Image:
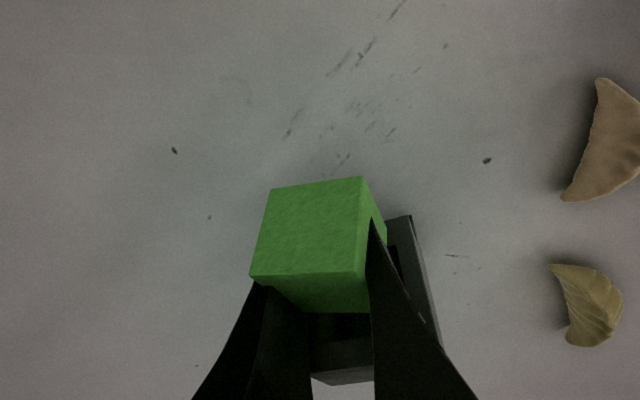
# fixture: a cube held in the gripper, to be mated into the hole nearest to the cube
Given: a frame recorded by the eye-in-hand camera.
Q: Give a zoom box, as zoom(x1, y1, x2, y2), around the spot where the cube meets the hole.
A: zoom(270, 150, 490, 370)
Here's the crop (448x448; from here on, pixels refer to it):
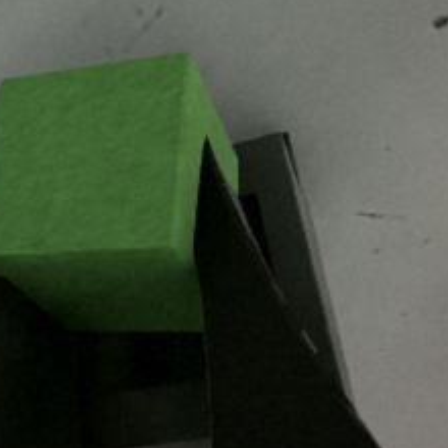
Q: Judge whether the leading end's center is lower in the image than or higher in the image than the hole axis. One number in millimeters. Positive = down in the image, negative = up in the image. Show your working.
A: Leading end at [147, 243], hole at [182, 288]
Gap along the axis ≈ 11.1 mm
Pushed straight in, it lands at [165, 266]
Its miss has a component of 25.0 px up in the image
Scale that way ≈ 4.89 px/mm
Offset = 25.0 / 4.89 = 5.1 mm
=> -5.1
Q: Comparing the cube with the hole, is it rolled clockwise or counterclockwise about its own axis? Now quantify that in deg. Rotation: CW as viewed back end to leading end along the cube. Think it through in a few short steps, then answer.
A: Across its leading end, its midline runs from [65, 247] to [238, 239]
Matched to the hole, that would run from [64, 262] to [236, 224]
So it's rolled about 10° clockwise
=> 10 degrees clockwise
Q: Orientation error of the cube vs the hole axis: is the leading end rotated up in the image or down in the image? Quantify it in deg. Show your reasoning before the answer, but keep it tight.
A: Leading end at [147, 243]
30 mm back along its center line: [84, 163]
If it were straight, that would be at [85, 165]
The difference has a component of 3.0 px up in the image
At about 5.54 px/mm, that's 3.0 / 5.54 = 0.5 mm
Its back end leans asin(0.5 / 30) = 1° that way, so its leading end points down in the image
=> 1 degree down
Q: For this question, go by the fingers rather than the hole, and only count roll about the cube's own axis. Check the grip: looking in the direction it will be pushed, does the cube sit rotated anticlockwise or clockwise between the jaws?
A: It sits rotated clockwise between the jaws.
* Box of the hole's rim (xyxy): [95, 191, 292, 394]
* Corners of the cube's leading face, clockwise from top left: [77, 173], [239, 159], [236, 332], [51, 331]
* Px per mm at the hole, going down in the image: 5.0
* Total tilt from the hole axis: 1 degree
